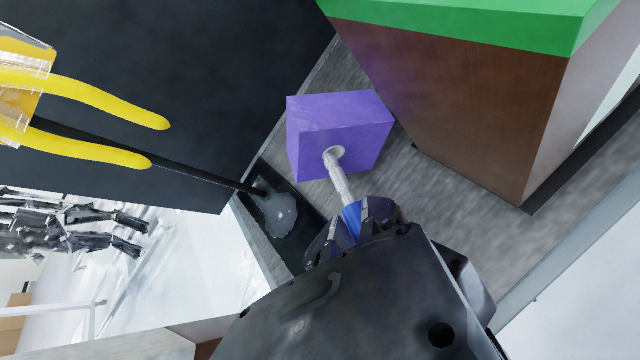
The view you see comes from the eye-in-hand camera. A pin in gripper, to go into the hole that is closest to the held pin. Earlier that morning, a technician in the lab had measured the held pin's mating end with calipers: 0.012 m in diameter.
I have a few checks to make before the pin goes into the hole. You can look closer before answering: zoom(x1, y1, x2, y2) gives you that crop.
zoom(280, 110, 380, 210)
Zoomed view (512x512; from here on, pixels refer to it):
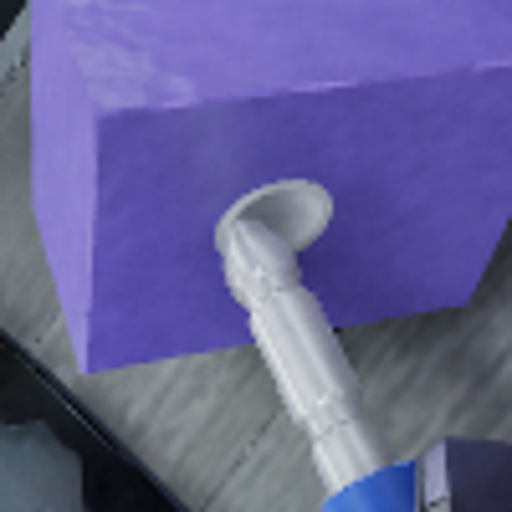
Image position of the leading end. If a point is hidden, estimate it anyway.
(241, 231)
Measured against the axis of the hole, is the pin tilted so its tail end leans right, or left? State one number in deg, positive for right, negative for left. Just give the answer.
3
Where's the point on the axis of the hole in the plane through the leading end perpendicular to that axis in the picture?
(275, 227)
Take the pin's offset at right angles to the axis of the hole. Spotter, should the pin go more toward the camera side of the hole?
No
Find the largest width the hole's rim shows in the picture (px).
100
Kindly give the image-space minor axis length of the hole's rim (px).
59
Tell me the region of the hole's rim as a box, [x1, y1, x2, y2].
[226, 189, 321, 257]
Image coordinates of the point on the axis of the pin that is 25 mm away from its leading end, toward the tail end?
(298, 344)
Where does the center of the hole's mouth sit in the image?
(274, 224)
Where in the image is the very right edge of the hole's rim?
(320, 204)
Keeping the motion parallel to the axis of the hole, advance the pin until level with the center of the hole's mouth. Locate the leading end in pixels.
(240, 227)
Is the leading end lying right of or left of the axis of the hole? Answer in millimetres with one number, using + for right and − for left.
-5.8
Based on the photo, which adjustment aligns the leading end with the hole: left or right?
right
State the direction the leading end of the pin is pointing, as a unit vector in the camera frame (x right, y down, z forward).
[-0.36, -0.80, 0.48]
